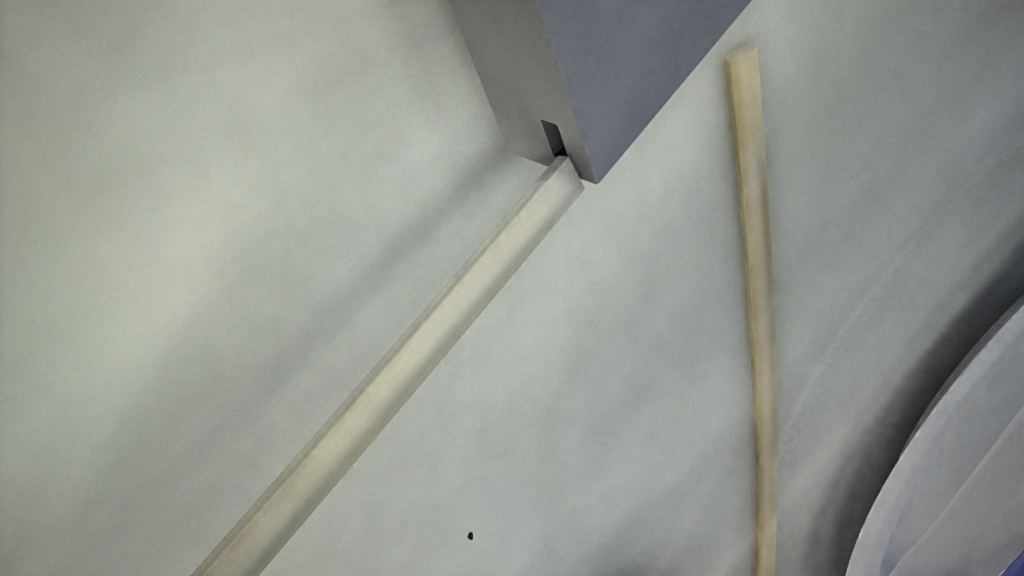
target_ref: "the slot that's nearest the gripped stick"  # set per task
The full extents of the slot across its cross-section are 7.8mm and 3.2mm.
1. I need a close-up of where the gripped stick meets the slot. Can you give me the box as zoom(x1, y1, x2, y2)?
zoom(440, 80, 670, 310)
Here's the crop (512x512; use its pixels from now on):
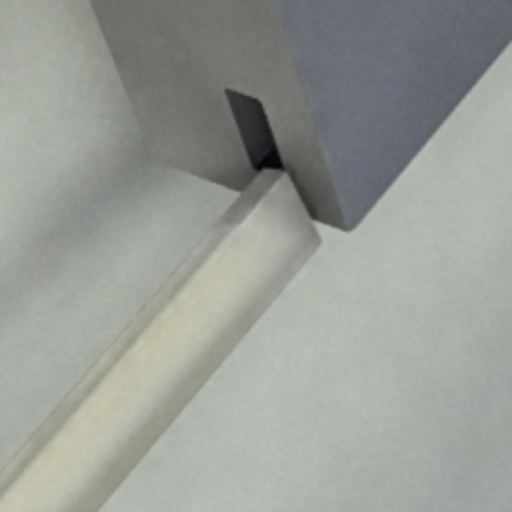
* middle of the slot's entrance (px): (256, 135)
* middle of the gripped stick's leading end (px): (293, 205)
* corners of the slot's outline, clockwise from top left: (223, 87), (261, 100), (289, 182), (252, 169)
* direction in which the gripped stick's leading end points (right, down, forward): [0.59, -0.69, 0.42]
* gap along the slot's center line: 1.0 mm
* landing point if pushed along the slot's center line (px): (301, 195)

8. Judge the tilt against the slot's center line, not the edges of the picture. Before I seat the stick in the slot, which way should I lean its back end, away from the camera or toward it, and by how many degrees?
Away from the camera, by 4 degrees.

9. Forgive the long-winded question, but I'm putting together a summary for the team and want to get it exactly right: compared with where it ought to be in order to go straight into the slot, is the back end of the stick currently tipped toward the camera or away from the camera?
Toward

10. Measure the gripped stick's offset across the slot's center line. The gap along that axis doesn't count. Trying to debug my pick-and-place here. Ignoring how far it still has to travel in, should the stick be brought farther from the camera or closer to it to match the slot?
Closer

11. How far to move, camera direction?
2.2 mm toward the camera.

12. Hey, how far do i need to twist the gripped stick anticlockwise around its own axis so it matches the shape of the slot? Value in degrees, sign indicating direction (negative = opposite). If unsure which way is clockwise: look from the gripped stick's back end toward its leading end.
-14

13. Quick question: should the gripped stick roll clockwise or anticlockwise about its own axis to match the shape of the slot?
clockwise
